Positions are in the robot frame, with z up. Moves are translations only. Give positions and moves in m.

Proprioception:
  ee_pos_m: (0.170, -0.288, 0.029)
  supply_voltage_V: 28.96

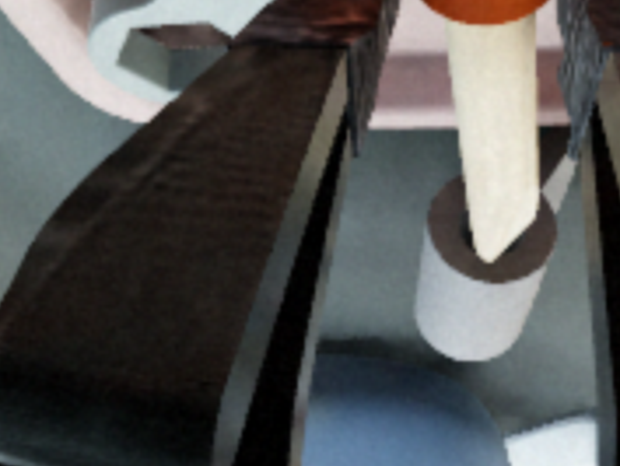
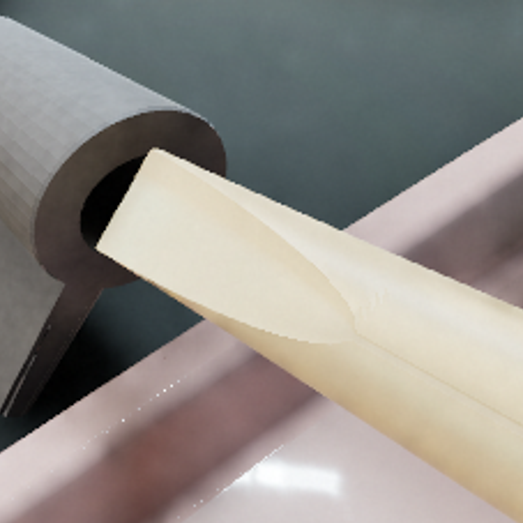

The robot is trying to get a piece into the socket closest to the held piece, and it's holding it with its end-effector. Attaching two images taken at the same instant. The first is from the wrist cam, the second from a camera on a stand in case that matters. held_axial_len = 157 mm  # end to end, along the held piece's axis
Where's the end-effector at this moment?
(0.170, -0.288, 0.029)
